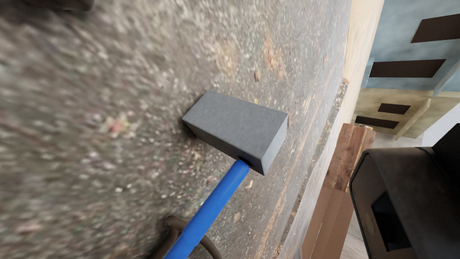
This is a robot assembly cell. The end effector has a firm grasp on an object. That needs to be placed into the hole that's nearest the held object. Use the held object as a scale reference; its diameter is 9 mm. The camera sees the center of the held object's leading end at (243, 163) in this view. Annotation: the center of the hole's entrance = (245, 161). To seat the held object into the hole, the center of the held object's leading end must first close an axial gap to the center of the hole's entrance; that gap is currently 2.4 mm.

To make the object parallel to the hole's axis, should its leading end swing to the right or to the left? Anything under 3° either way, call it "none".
left
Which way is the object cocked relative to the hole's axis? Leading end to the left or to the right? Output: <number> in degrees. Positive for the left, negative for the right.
-4
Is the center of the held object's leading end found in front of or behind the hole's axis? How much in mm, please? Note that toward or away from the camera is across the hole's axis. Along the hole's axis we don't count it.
Unclear from this view: probably between 9 mm in front and 2 mm behind. A closer look or another angle would help.
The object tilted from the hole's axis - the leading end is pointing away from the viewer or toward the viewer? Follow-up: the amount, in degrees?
toward, 2°
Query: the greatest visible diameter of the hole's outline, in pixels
18 px
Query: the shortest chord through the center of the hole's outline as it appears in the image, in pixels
4 px
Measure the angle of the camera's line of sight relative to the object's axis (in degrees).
79°
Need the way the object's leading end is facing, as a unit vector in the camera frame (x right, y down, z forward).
[0.61, -0.73, 0.30]
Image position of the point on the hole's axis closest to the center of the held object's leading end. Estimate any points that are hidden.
(243, 164)
